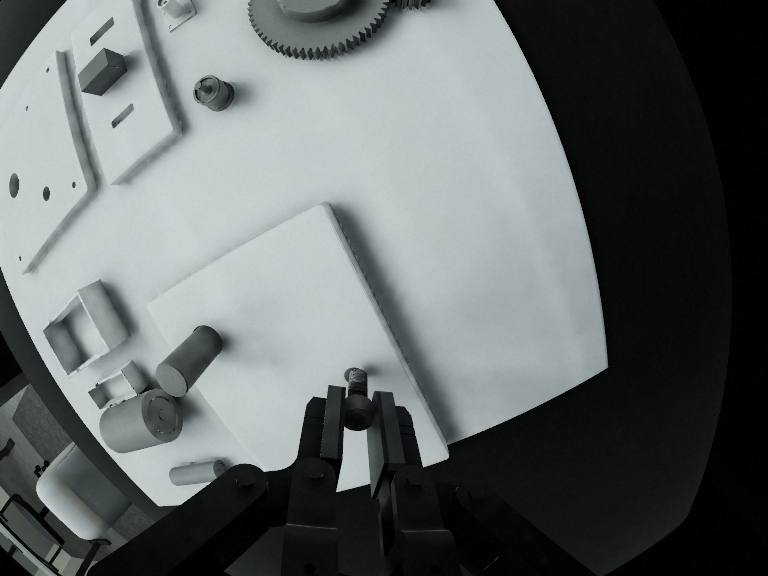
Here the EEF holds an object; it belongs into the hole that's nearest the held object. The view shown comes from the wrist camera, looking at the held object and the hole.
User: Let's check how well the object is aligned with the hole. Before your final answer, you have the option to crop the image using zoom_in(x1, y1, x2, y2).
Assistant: zoom_in(320, 340, 420, 440)
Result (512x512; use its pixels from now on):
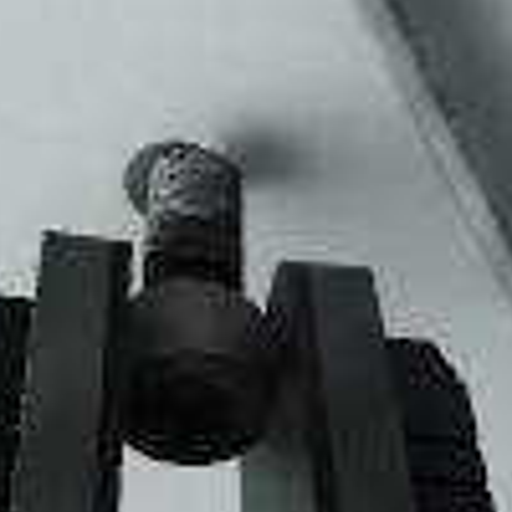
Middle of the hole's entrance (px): x=174, y=184
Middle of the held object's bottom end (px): x=196, y=181
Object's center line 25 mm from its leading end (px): x=190, y=381
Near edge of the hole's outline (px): x=178, y=142
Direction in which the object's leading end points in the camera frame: [-0.05, -0.38, 0.92]
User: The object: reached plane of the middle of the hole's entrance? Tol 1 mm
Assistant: No
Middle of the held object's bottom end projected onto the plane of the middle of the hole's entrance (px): x=198, y=153
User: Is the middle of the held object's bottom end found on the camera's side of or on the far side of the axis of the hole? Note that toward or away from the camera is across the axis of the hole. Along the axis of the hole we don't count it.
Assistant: Camera's side
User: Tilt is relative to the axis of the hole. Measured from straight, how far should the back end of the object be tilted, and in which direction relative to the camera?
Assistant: 5°, toward the camera
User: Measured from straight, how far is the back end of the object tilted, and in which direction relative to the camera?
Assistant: 5°, away from the camera
